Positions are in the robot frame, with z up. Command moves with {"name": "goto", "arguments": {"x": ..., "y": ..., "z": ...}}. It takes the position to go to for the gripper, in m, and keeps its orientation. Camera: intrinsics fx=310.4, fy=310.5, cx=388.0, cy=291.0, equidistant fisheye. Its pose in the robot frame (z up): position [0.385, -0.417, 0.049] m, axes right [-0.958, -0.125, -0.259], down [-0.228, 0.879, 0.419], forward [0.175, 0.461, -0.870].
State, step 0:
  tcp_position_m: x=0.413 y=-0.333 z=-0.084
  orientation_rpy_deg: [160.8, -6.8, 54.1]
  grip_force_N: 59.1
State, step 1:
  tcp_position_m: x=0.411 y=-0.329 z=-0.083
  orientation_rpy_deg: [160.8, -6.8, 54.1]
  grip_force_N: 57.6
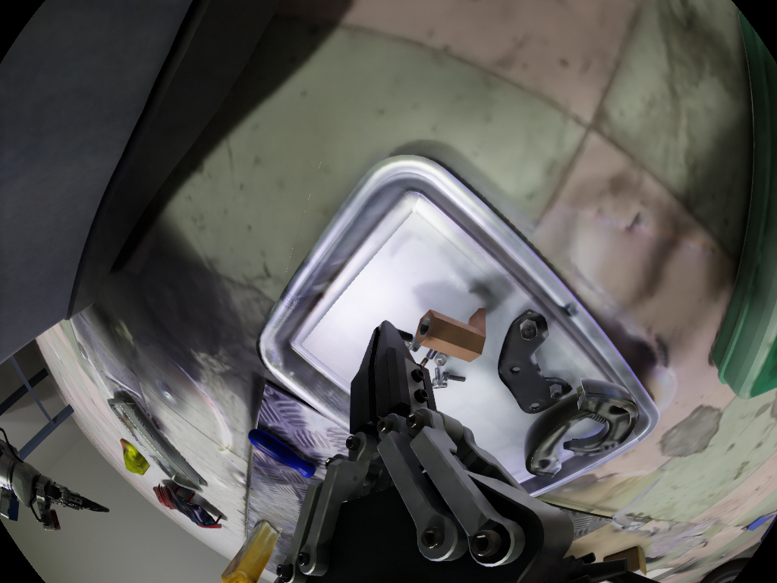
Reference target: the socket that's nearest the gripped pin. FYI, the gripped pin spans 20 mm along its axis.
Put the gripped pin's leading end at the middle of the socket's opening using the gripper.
{"name": "goto", "arguments": {"x": 0.405, "y": -0.337, "z": -0.085}}
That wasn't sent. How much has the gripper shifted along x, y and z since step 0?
x=-0.002 y=0.004 z=0.001
